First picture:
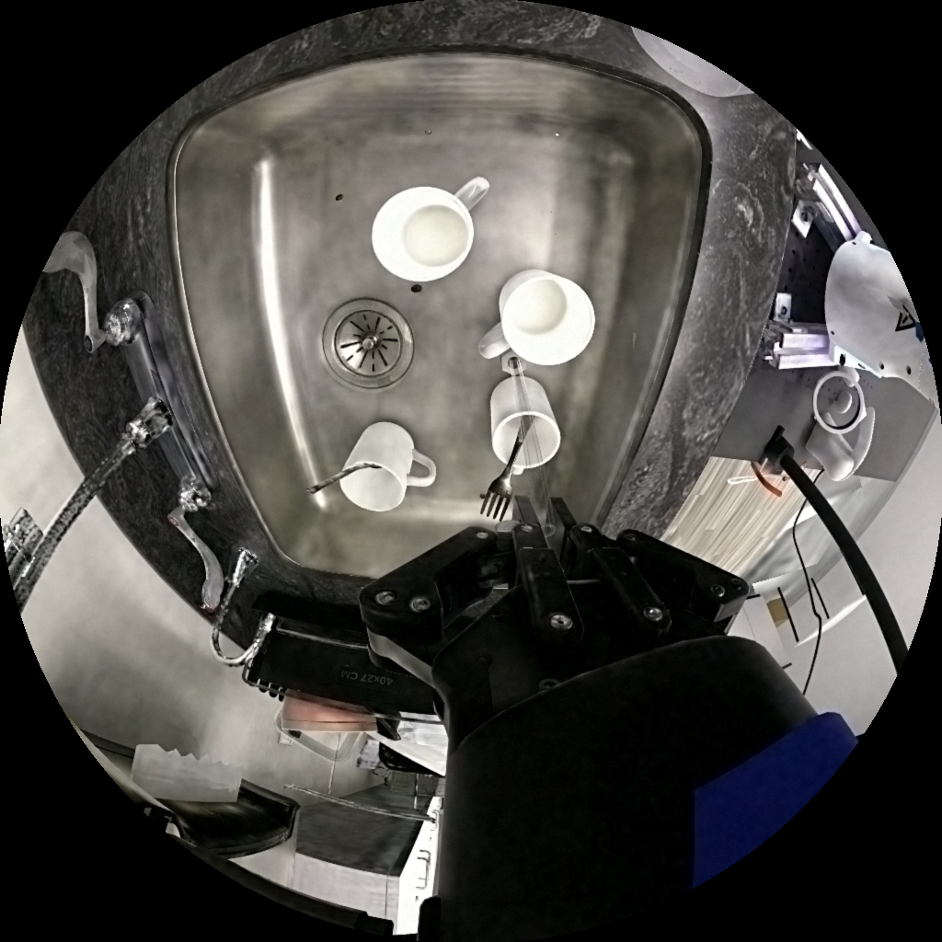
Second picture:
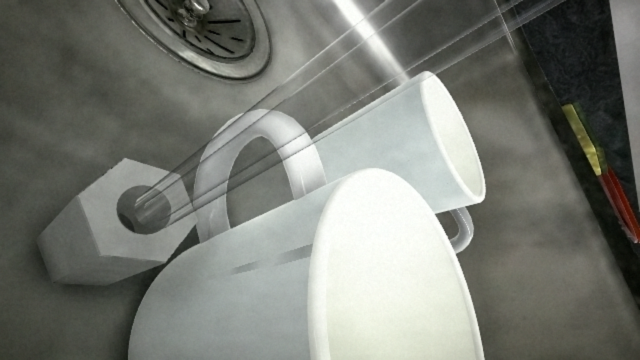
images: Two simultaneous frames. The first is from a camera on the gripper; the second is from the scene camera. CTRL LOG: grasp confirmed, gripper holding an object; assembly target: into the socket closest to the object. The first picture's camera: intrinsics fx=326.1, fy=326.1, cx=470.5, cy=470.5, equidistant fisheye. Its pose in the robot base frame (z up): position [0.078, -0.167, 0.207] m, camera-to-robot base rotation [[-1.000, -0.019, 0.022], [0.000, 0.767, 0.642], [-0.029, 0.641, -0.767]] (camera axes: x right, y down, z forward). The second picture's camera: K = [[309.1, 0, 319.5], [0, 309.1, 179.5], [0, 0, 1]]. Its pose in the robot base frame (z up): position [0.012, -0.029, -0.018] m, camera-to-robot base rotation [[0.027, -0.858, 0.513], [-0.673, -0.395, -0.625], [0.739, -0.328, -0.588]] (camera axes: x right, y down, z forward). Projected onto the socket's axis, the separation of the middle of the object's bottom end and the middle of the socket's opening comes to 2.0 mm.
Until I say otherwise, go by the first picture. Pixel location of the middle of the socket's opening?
(514, 362)
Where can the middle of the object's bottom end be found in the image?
(514, 361)
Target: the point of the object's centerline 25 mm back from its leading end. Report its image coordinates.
(516, 371)
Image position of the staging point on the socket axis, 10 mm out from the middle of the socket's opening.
(515, 366)
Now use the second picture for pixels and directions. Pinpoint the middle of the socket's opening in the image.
(145, 209)
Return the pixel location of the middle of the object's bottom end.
(156, 209)
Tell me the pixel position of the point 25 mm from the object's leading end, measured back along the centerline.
(207, 175)
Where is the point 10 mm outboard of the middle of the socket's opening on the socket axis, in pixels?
(162, 197)
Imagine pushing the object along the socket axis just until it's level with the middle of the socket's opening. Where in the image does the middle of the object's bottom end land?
(153, 212)
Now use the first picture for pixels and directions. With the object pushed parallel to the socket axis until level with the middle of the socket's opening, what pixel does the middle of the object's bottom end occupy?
(514, 361)
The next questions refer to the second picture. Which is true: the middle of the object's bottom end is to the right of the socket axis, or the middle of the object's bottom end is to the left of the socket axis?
right
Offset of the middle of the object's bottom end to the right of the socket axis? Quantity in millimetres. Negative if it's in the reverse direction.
1.9
